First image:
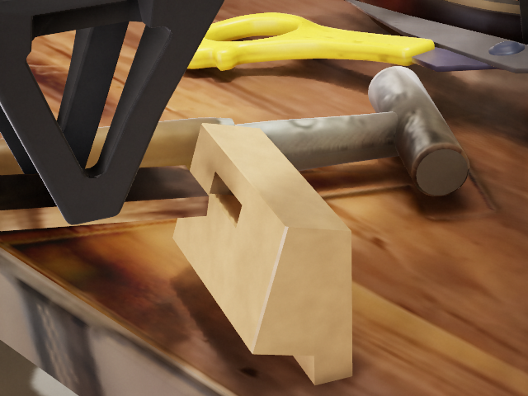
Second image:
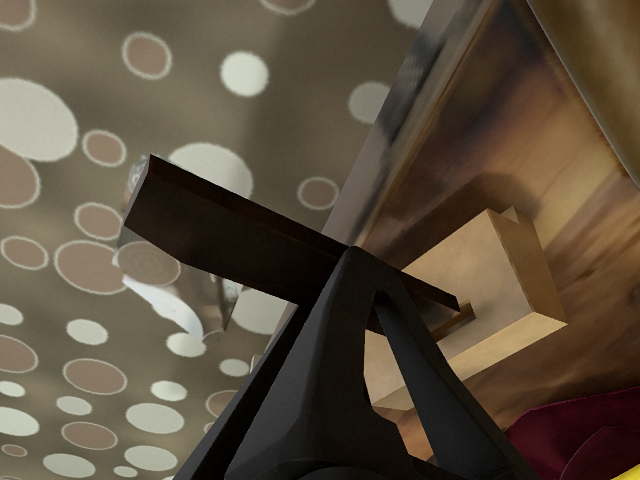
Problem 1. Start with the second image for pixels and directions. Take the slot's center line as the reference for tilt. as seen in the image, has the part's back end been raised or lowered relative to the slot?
it's been raised.
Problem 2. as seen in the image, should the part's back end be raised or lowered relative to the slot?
it should be lowered.
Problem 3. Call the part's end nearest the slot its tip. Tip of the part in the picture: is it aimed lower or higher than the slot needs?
lower
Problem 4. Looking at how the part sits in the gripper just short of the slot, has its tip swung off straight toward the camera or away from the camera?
Its tip has swung 6° toward the camera.
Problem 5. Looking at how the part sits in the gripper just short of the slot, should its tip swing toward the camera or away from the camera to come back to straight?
Its tip should swing 6° away from the camera.
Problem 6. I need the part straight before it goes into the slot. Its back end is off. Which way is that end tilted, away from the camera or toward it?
Away from the camera.
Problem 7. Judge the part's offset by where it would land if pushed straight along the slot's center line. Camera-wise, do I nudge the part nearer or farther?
farther
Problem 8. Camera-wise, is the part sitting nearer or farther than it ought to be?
nearer
